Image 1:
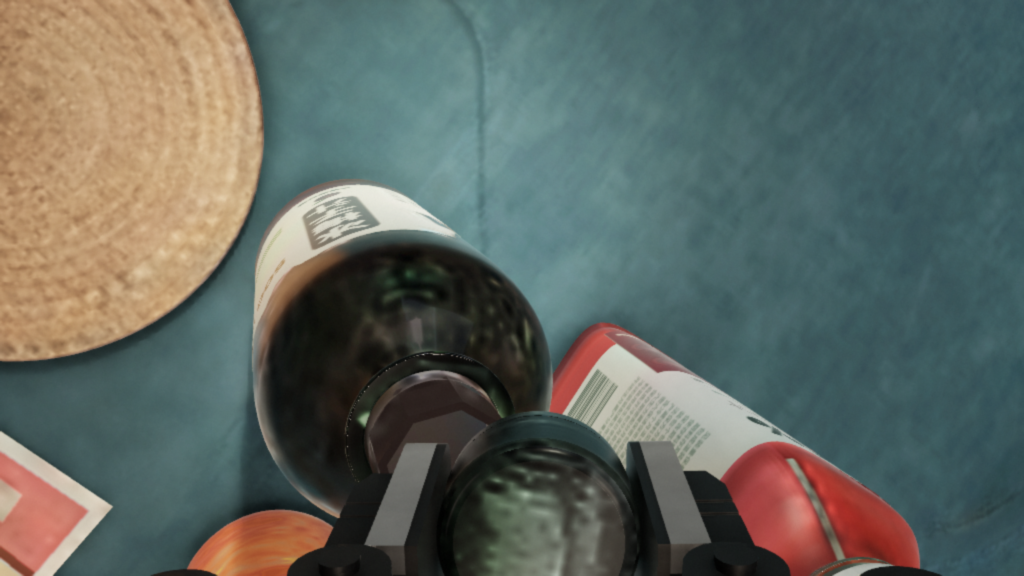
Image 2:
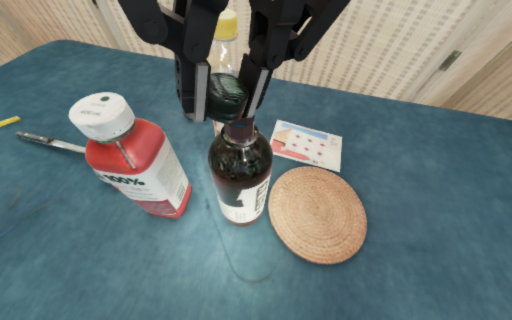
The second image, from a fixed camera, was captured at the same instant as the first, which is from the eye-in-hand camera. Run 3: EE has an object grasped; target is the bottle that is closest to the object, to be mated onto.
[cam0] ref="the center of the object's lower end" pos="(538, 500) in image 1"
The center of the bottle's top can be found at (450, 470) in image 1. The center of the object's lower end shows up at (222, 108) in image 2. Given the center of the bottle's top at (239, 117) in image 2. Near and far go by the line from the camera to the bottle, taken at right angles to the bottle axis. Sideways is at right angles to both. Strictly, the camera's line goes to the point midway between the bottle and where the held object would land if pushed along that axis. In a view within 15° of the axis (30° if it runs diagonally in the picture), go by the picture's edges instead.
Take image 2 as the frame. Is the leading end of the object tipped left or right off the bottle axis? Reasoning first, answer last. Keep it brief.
Leading end at (222, 108)
10 mm back along its center line: (224, 96)
If it were straight, that would be at (220, 96)
The difference has a component of 4.3 px right
At about 1.55 px/mm, that's 4.3 / 1.55 = 2.8 mm
Its rear end leans asin(2.8 / 10) = 16° that way, so its leading end points left
=> Left
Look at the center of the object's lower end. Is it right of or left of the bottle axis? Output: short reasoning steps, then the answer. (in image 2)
Leading end at (222, 108), bottle at (239, 117)
Gap along the axis ≈ 11.2 mm
Pushed straight on, it lands at (223, 120)
Its miss has a component of 16.0 px left
Scale that way ≈ 1.34 px/mm
Offset = 16.0 / 1.34 = 11.9 mm
=> Left
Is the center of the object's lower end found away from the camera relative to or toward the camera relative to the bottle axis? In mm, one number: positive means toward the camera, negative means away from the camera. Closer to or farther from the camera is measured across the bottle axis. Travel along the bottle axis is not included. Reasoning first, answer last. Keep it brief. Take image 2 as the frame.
Image 2: leading end at (222, 108), bottle at (239, 117)
Image 1: leading end at (538, 500), bottle at (450, 470)
Let g be the gap along the axis, d the offset away from image 2's camera, and s the offset to the right in image 2
s ≈ -12.0 mm
In image 2 it looks 6.3 mm out along the axis: 0.73 g + 0.68 d + 0.04 s = 6.3
In image 1 it looks 10.4 mm across the axis (right is positive): -0.67 d - 0.74 s = 10.4
Solving: g = 11.4 mm, d = -2.3 mm
=> 2.3
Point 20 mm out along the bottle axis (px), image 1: (475, 521)
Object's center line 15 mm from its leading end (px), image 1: (538, 534)
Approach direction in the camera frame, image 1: [-0.25, -0.19, 0.95]
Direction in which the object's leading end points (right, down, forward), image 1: [0.02, -0.11, 0.99]
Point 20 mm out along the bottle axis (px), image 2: (238, 94)
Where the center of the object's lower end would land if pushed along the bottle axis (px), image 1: (520, 473)
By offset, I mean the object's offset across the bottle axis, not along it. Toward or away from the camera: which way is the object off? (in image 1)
Away from the camera
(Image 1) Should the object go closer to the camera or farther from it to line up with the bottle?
Closer
